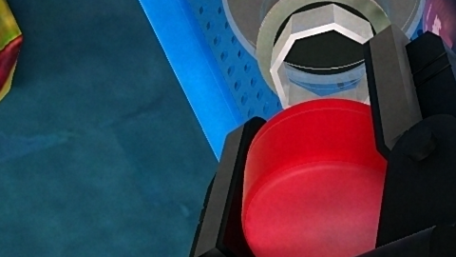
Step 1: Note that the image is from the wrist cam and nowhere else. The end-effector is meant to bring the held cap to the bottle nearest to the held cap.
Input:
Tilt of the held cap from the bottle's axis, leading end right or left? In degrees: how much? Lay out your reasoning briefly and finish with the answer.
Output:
Leading end at (332, 169)
10 mm back along its center line: (331, 207)
If it were straight, that would be at (333, 202)
The difference has a component of 2.3 px left
At about 6.03 px/mm, that's 2.3 / 6.03 = 0.4 mm
Its tail end leans asin(0.4 / 10) = 2° that way, so its leading end points right
So: 2 degrees right
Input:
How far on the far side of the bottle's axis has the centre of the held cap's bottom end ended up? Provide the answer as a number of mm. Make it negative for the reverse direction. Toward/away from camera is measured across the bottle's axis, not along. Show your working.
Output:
Leading end at (332, 169), bottle at (327, 76)
Gap along the axis ≈ 35.8 mm
Pushed straight on, it lands at (328, 82)
Its miss has a component of 6.3 px away from the camera
Scale that way ≈ 4.11 px/mm
Offset = 6.3 / 4.11 = 1.5 mm
So: 1.5
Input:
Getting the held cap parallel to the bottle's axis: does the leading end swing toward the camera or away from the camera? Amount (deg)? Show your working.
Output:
Leading end at (332, 169)
10 mm back along its center line: (331, 207)
If it were straight, that would be at (333, 202)
The difference has a component of 5.6 px away from the camera
At about 5.05 px/mm, that's 5.6 / 5.05 = 1.1 mm
Its tail end leans asin(1.1 / 10) = 6° that way, so its leading end points toward the camera
So: 6 degrees away
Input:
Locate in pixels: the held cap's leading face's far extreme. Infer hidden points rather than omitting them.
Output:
(335, 234)
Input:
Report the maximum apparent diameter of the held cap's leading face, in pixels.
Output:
173
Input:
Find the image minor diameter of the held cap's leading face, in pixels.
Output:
136
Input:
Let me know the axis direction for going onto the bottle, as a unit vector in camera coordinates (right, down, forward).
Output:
[0.00, -0.41, 0.91]
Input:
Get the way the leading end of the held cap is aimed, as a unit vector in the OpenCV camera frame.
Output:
[0.03, -0.51, 0.86]
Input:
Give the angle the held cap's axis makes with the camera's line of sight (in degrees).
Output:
39
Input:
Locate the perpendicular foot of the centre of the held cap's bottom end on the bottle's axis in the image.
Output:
(330, 162)
